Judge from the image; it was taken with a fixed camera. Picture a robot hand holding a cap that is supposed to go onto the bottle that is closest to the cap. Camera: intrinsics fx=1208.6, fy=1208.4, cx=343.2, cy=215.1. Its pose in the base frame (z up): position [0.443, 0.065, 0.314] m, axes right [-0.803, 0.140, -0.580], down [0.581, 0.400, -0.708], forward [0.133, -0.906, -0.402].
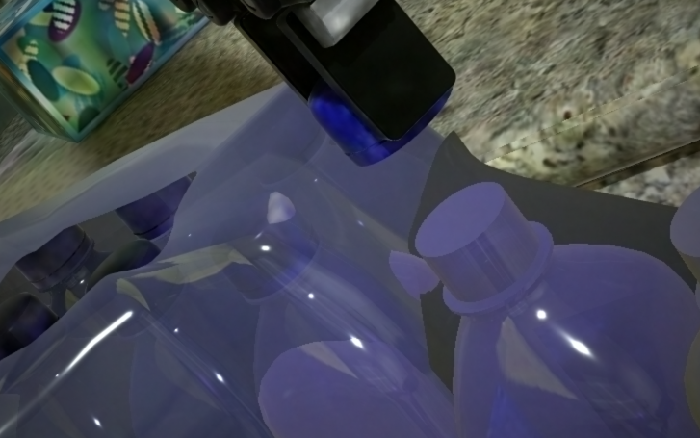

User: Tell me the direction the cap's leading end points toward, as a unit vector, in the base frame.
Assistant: [-0.08, 0.07, -0.99]
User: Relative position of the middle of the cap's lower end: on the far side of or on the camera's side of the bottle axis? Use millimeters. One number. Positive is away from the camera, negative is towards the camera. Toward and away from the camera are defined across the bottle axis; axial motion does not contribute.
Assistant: 3.4
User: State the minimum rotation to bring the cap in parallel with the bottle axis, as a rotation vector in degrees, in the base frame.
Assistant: [-4, -4, 0]
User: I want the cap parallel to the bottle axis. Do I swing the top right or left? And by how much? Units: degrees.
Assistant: Right, 4 degrees
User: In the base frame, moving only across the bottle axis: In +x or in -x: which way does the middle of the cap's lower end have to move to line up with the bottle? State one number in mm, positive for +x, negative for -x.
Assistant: 3.3
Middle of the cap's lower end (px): [402, 120]
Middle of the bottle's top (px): [459, 218]
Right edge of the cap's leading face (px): [451, 77]
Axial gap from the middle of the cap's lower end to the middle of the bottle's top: 28.1 mm
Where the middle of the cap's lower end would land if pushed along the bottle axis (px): [466, 204]
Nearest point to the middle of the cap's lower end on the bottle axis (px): [394, 133]
